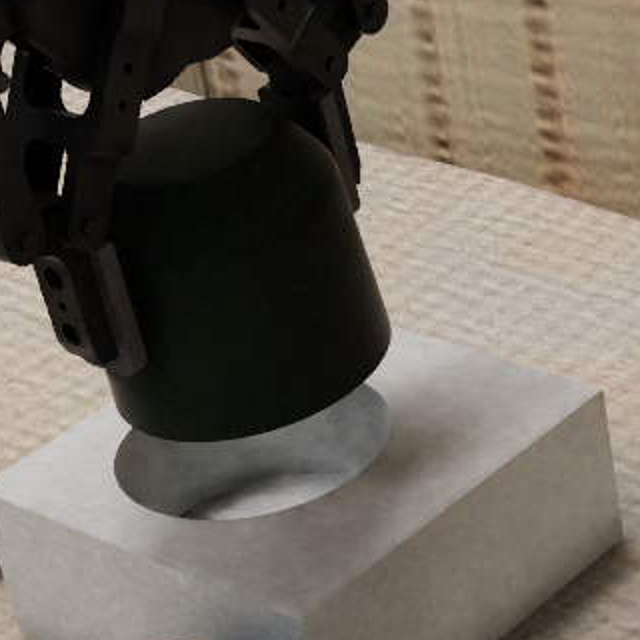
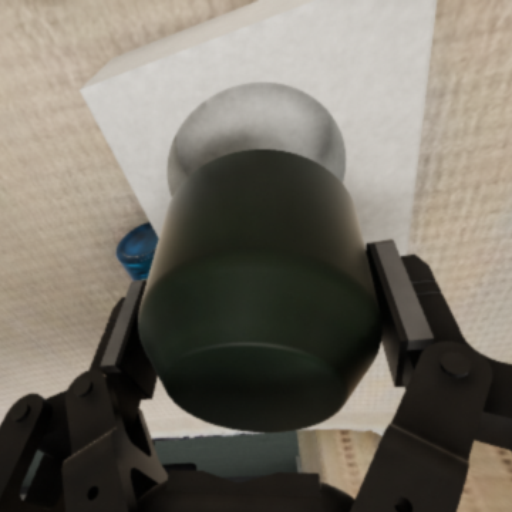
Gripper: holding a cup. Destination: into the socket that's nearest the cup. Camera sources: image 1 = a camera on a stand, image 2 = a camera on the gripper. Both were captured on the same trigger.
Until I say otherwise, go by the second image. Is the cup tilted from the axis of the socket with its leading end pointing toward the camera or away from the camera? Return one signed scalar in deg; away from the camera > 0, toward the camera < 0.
1
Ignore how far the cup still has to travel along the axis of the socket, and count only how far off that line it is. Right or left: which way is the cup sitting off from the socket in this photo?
left
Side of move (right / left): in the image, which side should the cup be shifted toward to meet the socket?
Right
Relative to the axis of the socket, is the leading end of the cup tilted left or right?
Right
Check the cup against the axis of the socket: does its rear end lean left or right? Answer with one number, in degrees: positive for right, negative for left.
-4
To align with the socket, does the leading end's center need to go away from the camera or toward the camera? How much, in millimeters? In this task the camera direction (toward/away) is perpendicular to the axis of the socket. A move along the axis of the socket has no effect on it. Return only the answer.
Toward, 10.9 mm
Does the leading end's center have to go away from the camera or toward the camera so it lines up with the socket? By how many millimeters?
Toward, 10.9 mm
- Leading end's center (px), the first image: [252, 360]
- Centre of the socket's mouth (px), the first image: [252, 440]
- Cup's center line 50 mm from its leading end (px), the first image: [201, 196]
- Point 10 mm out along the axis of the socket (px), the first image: [245, 409]
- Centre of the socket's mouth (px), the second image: [254, 181]
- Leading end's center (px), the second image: [257, 242]
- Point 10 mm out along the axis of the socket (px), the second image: [255, 192]
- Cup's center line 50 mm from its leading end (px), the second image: [253, 345]
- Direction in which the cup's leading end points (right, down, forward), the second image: [0.11, -0.70, 0.70]
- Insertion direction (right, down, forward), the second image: [0.04, -0.71, 0.70]
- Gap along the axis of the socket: 30.0 mm
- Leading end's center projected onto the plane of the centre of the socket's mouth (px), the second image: [254, 202]
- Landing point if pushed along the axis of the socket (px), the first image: [273, 454]
